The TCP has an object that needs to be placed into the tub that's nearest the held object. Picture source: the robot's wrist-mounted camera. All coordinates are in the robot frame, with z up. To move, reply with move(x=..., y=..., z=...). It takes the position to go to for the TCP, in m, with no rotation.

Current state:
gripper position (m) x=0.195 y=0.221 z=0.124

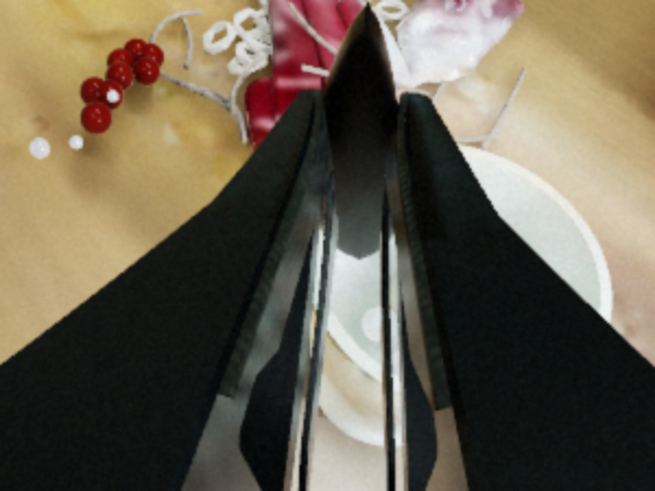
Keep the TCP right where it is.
move(x=0.195, y=0.221, z=0.124)
